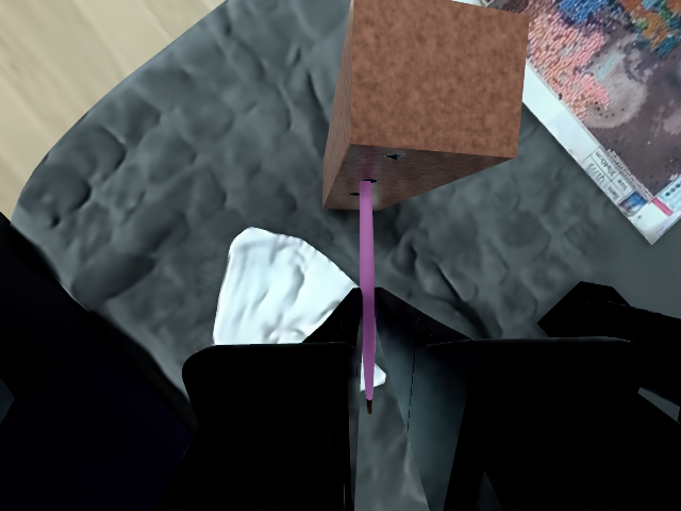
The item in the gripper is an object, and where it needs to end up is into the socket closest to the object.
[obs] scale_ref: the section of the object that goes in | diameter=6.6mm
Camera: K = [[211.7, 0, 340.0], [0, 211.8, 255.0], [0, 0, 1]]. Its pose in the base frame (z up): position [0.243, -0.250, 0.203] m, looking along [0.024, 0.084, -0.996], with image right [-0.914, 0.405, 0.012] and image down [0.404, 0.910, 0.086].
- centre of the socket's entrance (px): (369,181)
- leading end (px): (365,181)
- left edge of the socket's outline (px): (361,181)
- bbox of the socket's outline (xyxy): [361, 179, 376, 183]
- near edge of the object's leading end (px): (365,180)
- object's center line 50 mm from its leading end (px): (367,286)
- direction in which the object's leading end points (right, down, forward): [-0.04, -0.99, -0.15]
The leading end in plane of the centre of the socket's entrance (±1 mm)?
yes
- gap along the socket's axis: 0.1 cm
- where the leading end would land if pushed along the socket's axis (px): (365,180)
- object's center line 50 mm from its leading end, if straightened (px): (361,288)
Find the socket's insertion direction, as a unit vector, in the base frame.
[-0.43, -0.90, 0.00]
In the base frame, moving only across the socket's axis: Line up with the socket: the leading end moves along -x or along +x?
-x
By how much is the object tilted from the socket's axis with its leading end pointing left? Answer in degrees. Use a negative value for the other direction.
3
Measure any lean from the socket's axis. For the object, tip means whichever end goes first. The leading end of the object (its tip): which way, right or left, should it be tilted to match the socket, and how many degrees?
Right, 3°
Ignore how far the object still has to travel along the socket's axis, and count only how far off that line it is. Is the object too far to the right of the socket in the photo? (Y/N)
N
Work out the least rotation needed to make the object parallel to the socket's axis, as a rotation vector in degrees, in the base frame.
[3, -2, -3]
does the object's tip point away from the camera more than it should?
no
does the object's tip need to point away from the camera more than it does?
yes
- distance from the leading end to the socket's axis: 0.3 cm
